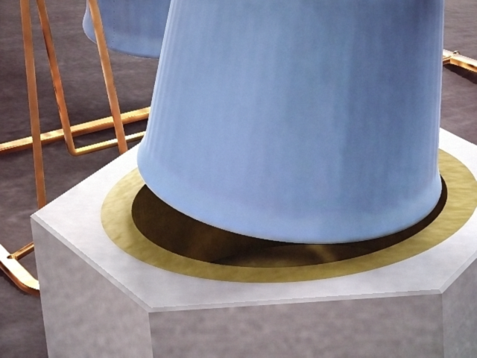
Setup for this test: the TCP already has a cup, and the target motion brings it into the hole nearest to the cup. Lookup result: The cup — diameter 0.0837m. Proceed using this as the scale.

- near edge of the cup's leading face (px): (292, 244)
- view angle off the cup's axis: 64°
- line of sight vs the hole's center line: 66°
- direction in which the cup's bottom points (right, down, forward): [-0.09, 0.89, 0.44]
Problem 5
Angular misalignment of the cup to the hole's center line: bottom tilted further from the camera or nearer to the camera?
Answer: further
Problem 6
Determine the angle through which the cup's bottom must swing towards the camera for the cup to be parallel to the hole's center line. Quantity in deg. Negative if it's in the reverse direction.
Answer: 3
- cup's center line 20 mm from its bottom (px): (296, 104)
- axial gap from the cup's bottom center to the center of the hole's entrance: 8 mm
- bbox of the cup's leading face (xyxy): [136, 107, 440, 245]
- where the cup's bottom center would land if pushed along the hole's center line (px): (290, 197)
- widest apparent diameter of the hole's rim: 316 px
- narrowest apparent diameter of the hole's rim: 129 px
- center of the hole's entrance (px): (288, 197)
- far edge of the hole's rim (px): (284, 137)
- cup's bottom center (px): (288, 171)
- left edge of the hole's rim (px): (131, 207)
